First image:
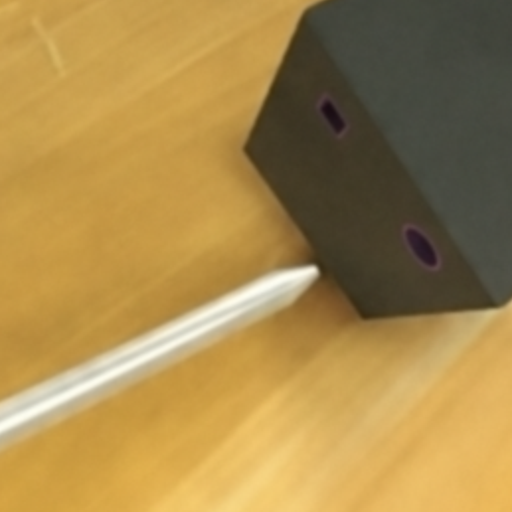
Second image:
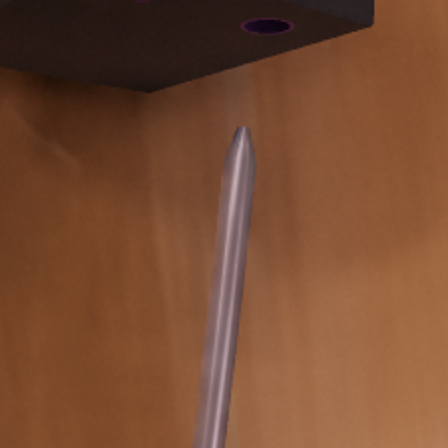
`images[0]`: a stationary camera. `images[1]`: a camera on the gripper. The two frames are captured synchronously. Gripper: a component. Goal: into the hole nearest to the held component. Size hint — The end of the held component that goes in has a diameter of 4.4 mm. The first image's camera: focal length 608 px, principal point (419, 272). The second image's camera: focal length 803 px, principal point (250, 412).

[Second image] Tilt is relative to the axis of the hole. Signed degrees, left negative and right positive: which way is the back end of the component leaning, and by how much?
-6°
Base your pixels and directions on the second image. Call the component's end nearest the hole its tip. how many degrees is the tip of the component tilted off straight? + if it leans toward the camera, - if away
-7°
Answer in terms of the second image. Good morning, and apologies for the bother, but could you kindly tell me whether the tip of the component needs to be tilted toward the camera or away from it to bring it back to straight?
Toward
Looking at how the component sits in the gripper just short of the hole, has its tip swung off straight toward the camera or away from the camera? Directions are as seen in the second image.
Its tip has swung 7° away from the camera.
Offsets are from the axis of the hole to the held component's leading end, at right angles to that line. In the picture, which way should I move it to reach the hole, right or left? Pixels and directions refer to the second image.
right
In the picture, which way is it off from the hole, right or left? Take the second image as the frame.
left
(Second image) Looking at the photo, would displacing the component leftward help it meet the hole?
No
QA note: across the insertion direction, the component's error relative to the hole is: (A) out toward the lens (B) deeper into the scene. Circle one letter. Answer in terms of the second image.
A
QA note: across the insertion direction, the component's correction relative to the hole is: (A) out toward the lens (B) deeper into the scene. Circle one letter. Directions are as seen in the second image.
B
